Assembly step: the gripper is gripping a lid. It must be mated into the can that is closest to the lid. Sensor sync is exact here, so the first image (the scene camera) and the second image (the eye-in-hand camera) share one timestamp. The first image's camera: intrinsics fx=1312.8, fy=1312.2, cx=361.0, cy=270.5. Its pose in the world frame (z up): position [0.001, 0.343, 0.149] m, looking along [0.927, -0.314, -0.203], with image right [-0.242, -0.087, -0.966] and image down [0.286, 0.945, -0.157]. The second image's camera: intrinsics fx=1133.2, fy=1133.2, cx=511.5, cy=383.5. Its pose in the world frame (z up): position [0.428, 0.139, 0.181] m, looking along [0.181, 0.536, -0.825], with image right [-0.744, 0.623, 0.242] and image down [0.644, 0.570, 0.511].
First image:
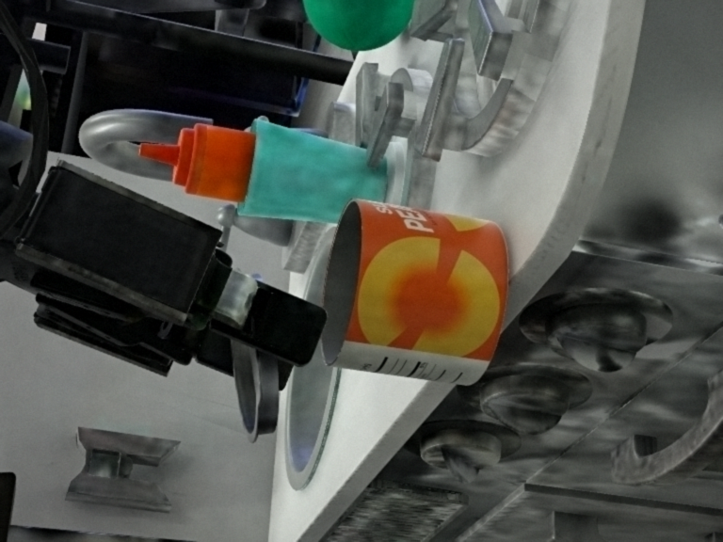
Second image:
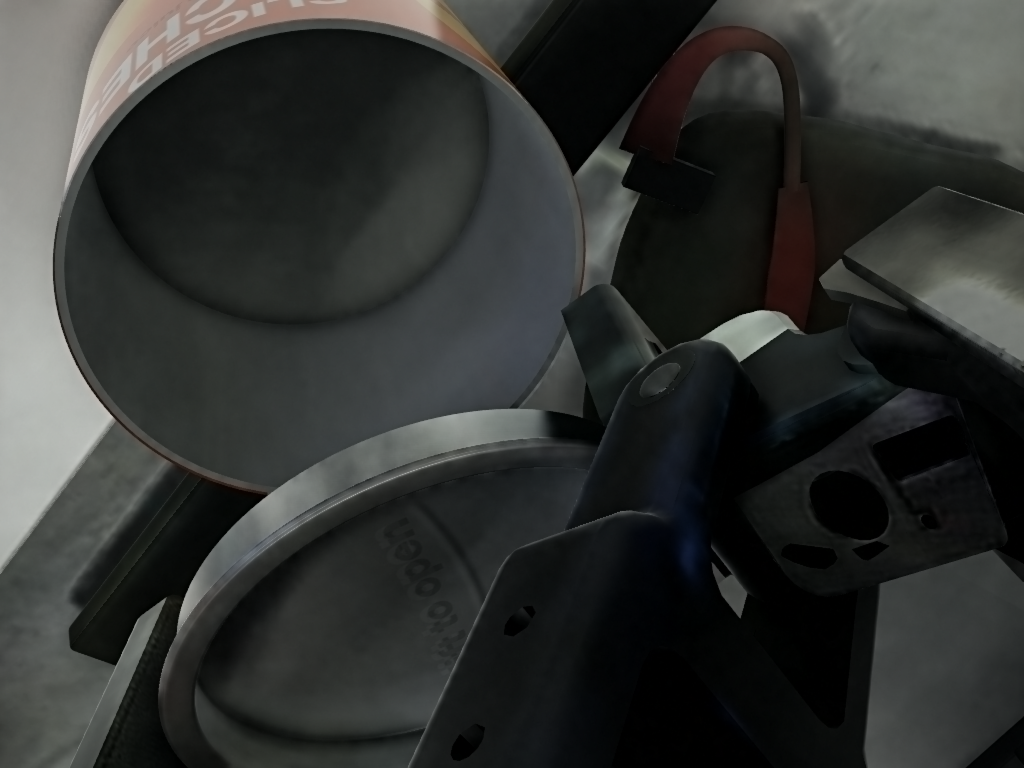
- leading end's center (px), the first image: (264,353)
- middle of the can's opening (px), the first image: (341,282)
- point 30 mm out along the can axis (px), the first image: (263,269)
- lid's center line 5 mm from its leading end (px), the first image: (250,354)
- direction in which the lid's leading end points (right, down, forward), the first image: [0.97, -0.08, 0.23]
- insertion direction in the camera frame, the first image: [0.97, 0.16, 0.20]
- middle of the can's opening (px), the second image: (334,283)
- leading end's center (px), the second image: (435,593)
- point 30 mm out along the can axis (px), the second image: (368,414)
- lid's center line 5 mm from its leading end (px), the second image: (447,626)
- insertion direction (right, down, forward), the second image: [-0.24, -0.51, 0.82]
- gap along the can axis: 24.0 mm
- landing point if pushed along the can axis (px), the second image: (402,477)
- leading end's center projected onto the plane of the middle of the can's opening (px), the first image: (326,362)

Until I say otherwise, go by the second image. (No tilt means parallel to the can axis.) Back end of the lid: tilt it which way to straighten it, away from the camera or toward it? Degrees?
Toward the camera, 13°

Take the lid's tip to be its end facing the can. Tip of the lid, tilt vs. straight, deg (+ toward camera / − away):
13°

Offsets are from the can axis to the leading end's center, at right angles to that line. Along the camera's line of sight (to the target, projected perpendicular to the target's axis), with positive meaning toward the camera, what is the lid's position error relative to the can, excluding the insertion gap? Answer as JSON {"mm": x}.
{"mm": -31.3}

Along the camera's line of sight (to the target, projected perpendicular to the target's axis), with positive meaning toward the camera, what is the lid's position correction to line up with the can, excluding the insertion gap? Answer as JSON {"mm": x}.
{"mm": 31.3}

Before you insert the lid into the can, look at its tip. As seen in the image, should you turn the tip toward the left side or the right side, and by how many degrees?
The right side, 4 degrees

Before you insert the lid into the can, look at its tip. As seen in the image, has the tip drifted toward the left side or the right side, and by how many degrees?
The left side, 4 degrees

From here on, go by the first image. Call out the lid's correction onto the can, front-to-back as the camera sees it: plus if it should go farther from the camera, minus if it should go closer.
-6.0 mm
